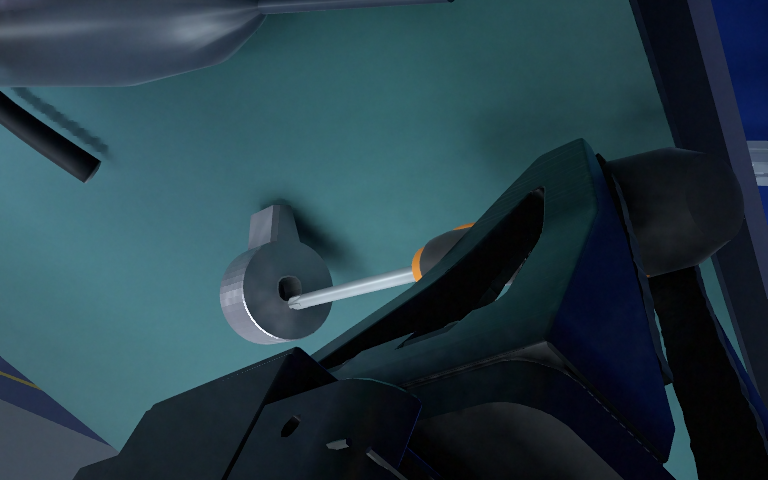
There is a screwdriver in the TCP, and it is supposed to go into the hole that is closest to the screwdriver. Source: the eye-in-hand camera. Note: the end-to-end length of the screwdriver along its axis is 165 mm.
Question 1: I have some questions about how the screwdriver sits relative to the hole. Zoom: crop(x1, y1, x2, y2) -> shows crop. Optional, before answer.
crop(230, 260, 330, 360)
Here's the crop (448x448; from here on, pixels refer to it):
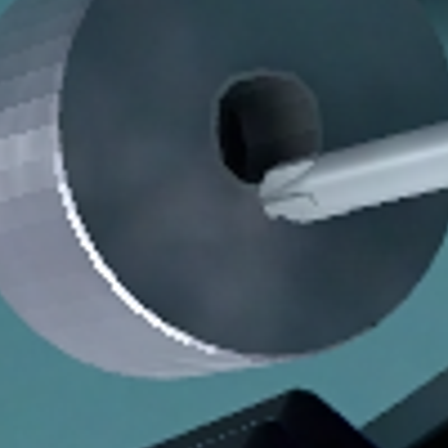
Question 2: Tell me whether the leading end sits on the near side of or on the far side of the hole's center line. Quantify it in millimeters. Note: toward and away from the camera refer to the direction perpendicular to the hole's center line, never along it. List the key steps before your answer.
Leading end at (267, 199), hole at (267, 130)
Gap along the axis ≈ 0.5 mm
Pushed straight in, it lands at (264, 200)
Its miss has a component of 19.6 px to the near side
Scale that way ≈ 12.35 px/mm
Offset = 19.6 / 12.35 = 1.6 mm
Final answer: 1.6 mm to the near side
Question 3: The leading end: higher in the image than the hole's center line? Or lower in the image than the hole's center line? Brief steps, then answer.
Leading end at (267, 199), hole at (267, 130)
Gap along the axis ≈ 0.5 mm
Pushed straight in, it lands at (264, 200)
Its miss has a component of 66.2 px toward the bottom of the picture
Scale that way ≈ 13.82 px/mm
Offset = 66.2 / 13.82 = 4.8 mm
Final answer: lower
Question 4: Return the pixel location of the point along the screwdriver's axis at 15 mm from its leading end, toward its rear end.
(361, 175)
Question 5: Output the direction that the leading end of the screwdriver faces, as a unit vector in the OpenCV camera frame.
[-0.53, 0.17, 0.83]
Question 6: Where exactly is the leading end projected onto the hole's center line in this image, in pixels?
(269, 130)
